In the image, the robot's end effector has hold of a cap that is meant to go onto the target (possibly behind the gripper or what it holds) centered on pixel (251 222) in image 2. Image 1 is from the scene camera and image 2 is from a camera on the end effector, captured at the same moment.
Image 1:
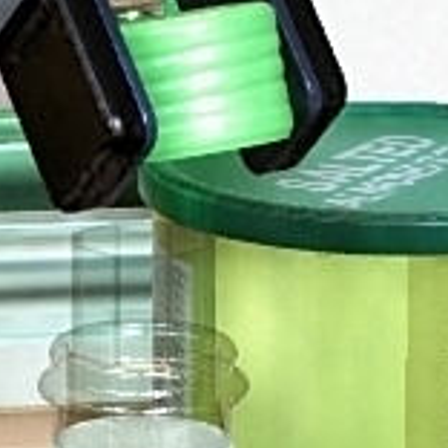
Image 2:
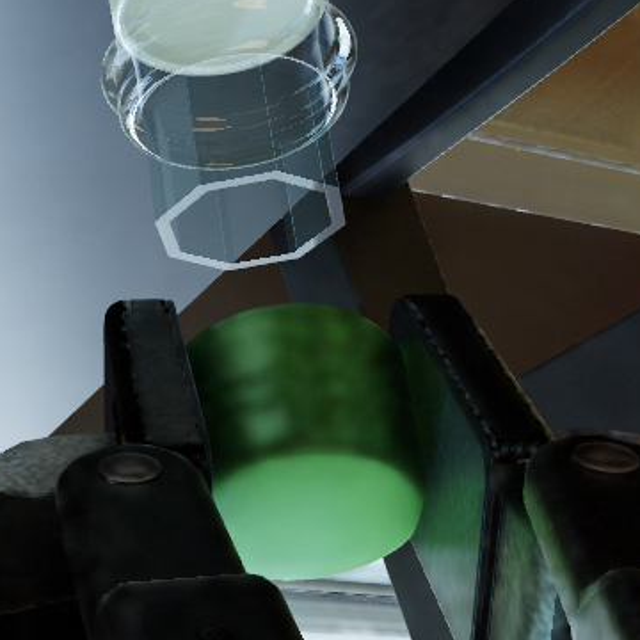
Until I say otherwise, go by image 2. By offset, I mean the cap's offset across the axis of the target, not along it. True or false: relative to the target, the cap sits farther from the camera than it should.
True
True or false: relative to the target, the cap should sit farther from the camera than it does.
False
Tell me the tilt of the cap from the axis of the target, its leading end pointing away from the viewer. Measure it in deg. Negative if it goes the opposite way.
14.0
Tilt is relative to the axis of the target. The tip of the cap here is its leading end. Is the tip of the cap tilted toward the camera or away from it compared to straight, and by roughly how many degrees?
Away from the camera, 14.0°
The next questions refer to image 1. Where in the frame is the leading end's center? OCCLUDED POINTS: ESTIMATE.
(198, 150)
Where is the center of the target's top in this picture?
(143, 239)
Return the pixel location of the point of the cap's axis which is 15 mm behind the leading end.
(180, 35)
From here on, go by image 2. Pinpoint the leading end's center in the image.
(283, 378)
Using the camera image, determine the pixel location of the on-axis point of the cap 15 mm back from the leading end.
(301, 496)
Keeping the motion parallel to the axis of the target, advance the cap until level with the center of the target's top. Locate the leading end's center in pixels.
(266, 264)
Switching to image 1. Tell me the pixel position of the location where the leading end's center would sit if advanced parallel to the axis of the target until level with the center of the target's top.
(197, 252)
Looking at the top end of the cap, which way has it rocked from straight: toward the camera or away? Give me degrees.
Away from the camera, 10.5°
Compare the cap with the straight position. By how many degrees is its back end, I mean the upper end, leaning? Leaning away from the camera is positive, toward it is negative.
+10.5°
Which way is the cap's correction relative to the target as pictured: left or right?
Left
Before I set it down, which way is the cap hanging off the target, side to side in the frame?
Right
